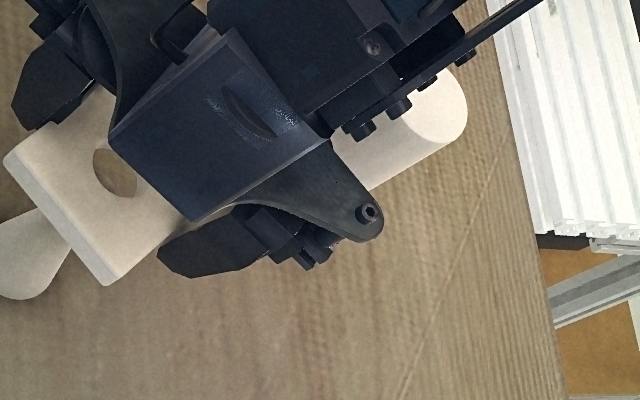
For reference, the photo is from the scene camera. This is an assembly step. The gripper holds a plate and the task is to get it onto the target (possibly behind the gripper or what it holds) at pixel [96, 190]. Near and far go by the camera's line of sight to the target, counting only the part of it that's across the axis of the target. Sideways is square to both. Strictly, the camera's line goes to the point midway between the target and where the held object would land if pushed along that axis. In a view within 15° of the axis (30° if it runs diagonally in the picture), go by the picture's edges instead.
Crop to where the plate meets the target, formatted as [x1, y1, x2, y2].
[0, 30, 340, 370]
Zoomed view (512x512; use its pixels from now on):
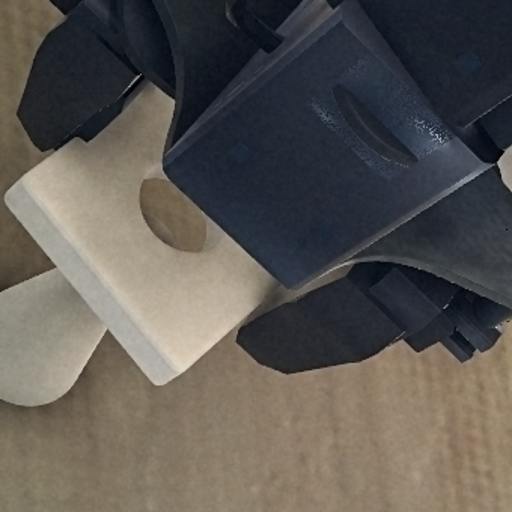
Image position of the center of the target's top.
(145, 242)
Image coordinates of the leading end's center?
(162, 226)
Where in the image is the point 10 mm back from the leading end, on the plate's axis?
(186, 207)
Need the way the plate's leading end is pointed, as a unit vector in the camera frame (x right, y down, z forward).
[-0.56, 0.34, 0.76]
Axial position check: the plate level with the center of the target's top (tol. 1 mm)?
Yes
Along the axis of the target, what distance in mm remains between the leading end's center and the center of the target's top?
1 mm
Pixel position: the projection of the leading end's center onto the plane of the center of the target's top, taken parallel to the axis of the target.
(160, 228)
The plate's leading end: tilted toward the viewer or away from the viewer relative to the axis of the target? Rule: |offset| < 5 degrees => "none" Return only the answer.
none
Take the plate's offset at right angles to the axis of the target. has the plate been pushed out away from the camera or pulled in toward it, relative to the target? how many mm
pushed out away from the camera, 4 mm
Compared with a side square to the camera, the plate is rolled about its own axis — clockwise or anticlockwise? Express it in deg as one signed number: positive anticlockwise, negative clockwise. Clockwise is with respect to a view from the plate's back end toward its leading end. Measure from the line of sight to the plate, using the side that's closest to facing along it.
1
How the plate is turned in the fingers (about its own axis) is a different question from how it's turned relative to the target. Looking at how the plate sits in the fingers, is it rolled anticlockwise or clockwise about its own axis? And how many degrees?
9 degrees clockwise
